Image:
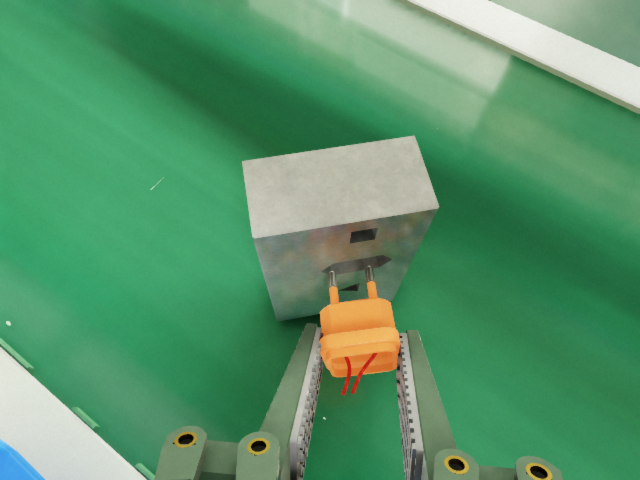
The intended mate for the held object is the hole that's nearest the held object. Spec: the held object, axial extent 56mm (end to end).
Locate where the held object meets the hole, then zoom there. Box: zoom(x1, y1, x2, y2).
zoom(240, 220, 440, 420)
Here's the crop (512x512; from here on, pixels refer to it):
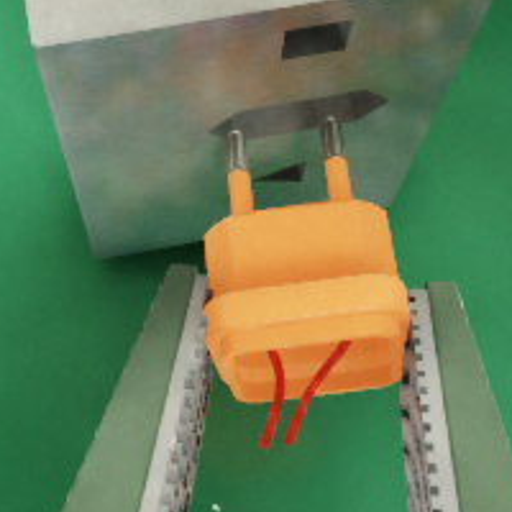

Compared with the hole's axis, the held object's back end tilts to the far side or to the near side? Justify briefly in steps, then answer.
If it were straight, the held object would be seen about 70° from end-on
It's seen about 61° from end-on
Its back end leans 70 - 61 = 9° to the near side, so its leading end points to the far side
Final answer: near side

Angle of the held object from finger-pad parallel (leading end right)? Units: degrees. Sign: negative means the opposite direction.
-10

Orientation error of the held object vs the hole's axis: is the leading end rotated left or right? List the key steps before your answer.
Leading end at [281, 125]
50 mm back along its center line: [317, 394]
If it were straight, that would be at [344, 399]
The difference has a component of 24.3 px left
At about 6.09 px/mm, that's 24.3 / 6.09 = 4.0 mm
Its back end leans asin(4.0 / 50) = 5° that way, so its leading end points right
Final answer: right
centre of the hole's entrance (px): [299, 116]
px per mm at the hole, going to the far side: 1.9
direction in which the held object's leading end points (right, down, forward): [-0.08, -0.83, 0.55]
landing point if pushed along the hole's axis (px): [278, 114]
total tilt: 10°
